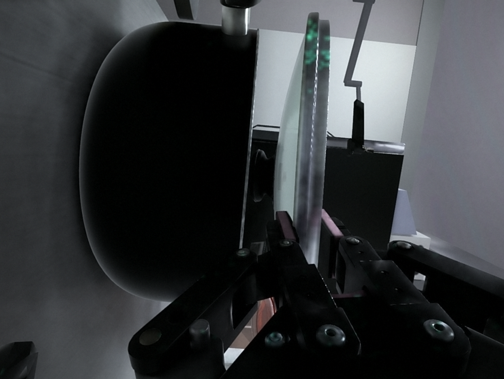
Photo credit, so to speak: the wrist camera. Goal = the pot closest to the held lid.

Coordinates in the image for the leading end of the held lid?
(249, 175)
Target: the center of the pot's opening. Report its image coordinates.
(245, 172)
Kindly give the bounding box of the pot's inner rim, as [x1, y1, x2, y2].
[235, 32, 258, 305]
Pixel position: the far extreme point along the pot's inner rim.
(244, 173)
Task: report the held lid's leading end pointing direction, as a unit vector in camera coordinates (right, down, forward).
[-0.98, -0.06, 0.17]
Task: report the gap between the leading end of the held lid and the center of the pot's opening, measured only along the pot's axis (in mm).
3 mm
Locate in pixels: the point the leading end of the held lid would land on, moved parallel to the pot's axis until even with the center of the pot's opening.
(245, 175)
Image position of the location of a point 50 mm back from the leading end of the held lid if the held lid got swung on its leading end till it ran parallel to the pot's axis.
(304, 180)
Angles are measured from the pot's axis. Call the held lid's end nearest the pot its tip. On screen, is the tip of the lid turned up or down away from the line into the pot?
down
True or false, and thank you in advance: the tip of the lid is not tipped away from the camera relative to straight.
False
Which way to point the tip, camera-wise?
Toward the camera.
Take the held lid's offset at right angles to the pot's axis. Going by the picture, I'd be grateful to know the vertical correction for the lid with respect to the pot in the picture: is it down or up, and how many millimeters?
Up, 2 mm
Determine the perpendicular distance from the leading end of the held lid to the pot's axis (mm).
18 mm
